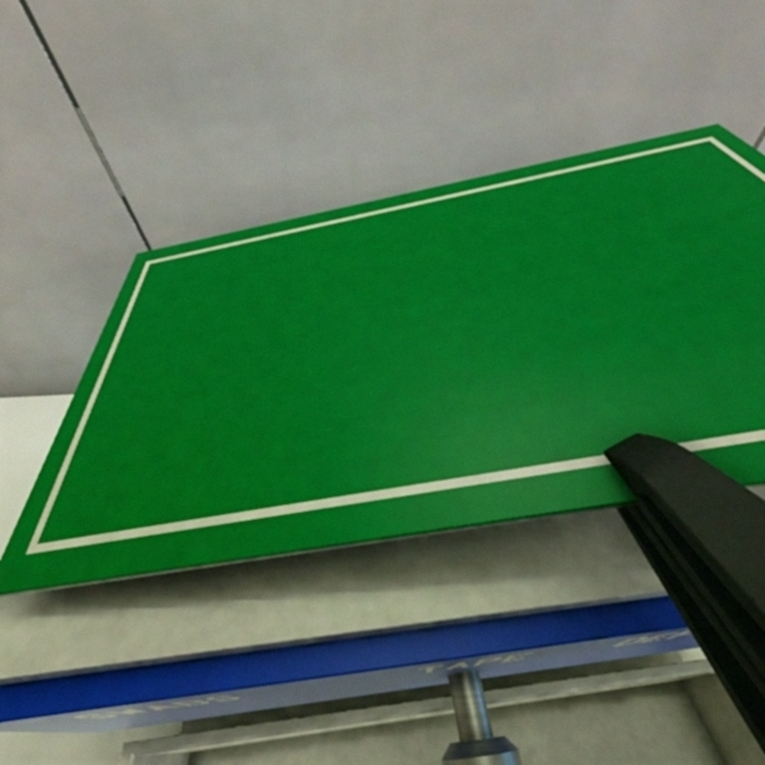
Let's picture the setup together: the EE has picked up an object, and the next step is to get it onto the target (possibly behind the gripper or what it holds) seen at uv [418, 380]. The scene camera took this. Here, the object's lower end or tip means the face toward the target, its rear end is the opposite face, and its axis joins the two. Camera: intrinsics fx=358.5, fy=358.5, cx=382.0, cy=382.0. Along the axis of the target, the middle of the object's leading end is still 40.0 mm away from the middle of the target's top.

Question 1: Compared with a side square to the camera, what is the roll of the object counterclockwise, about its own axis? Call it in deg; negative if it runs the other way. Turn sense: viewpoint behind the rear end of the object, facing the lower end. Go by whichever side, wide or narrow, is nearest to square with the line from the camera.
8.8
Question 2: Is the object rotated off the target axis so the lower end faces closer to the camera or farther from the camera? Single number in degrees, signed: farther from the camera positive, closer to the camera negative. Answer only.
12.4
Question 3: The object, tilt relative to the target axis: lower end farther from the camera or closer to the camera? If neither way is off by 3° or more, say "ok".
farther
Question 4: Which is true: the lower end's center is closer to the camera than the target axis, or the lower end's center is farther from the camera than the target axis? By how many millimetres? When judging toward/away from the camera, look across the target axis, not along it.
closer, 9.8 mm
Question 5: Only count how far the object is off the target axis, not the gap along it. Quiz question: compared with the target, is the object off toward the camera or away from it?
Toward it
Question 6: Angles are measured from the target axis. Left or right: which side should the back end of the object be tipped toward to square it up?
Right
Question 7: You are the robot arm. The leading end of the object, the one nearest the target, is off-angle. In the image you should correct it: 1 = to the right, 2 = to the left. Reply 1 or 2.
2
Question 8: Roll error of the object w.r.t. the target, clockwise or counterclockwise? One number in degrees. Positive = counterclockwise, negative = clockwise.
-1.1
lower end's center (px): (438, 312)
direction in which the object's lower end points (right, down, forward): [0.17, 0.54, 0.83]
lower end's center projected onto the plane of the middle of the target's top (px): (430, 399)
